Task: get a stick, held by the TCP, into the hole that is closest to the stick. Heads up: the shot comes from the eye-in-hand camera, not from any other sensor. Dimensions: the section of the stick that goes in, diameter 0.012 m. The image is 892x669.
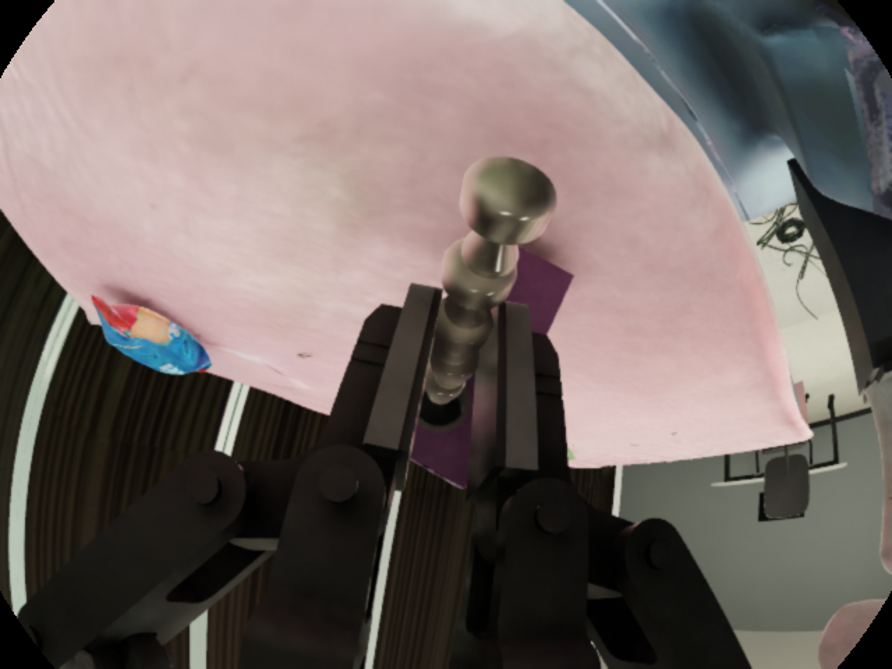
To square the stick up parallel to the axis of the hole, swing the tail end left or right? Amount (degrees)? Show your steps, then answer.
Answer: Leading end at (440, 392)
50 mm back along its center line: (464, 315)
If it were straight, that would be at (448, 326)
The difference has a component of 16.5 px right
At about 5.31 px/mm, that's 16.5 / 5.31 = 3.1 mm
Its tail end leans asin(3.1 / 50) = 4° that way, so its leading end points left
Final answer: Left, 4°

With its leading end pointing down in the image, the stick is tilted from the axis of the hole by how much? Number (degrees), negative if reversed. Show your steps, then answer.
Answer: Leading end at (440, 392)
50 mm back along its center line: (464, 315)
If it were straight, that would be at (448, 326)
The difference has a component of 11.7 px up in the image
At about 4.79 px/mm, that's 11.7 / 4.79 = 2.4 mm
Its tail end leans asin(2.4 / 50) = 3° that way, so its leading end points down in the image
Final answer: 3

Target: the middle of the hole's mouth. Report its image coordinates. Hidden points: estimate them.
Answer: (439, 400)

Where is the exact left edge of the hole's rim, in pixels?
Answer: (413, 400)

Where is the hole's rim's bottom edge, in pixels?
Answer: (439, 425)

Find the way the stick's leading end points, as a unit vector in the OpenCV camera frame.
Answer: [-0.11, 0.44, 0.89]

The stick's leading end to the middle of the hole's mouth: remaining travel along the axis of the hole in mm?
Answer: Hard to tell when looking along the axis: about 1 to 14 mm. A look from the side would settle it.

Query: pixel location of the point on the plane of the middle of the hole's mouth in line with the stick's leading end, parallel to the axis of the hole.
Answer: (439, 400)
